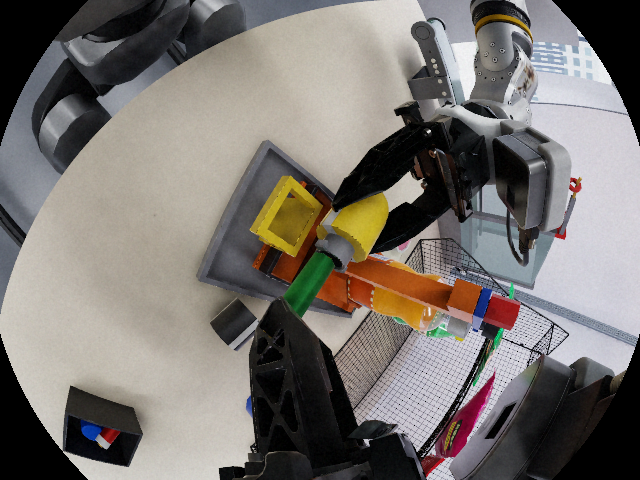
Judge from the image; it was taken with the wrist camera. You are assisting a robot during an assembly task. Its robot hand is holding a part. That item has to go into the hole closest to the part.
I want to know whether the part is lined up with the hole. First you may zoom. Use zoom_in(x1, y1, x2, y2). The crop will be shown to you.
zoom_in(260, 220, 370, 330)
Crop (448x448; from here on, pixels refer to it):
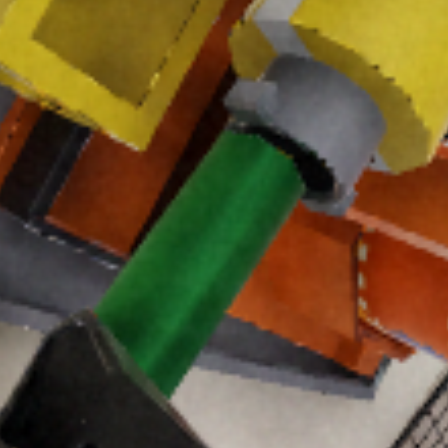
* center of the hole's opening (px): (283, 163)
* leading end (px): (261, 164)
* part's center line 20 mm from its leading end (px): (186, 274)
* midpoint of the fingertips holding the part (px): (104, 366)
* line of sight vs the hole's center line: 69 deg
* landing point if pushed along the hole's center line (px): (268, 153)
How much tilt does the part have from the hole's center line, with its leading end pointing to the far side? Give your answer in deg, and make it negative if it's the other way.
8
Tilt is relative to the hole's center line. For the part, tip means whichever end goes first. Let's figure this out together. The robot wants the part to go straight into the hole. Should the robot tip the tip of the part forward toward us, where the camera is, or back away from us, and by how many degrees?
Forward toward us, 8 degrees.
